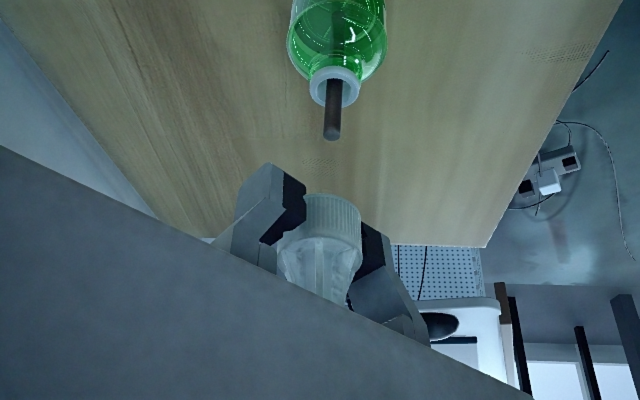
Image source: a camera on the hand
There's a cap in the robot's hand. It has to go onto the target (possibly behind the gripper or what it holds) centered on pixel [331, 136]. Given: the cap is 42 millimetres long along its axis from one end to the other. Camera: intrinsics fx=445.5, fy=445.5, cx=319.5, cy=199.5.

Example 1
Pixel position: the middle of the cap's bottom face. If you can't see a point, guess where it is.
[319, 220]
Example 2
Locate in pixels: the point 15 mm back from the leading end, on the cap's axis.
[319, 255]
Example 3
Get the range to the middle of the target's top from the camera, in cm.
17.6 cm
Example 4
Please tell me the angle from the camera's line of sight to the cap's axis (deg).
50
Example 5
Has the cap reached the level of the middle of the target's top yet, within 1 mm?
no
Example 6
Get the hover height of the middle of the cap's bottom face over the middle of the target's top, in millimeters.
37.8
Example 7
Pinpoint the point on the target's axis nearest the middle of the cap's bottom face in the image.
[326, 220]
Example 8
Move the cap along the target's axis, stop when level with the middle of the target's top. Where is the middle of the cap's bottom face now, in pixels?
[324, 135]
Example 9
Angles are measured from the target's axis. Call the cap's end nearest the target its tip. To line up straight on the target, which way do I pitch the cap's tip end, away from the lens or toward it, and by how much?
Toward the lens, 11°
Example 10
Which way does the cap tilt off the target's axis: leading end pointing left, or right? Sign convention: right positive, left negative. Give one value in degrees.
-4
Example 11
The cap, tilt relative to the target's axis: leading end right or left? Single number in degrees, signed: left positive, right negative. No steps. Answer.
+4
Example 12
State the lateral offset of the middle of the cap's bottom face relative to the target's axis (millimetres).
2.6
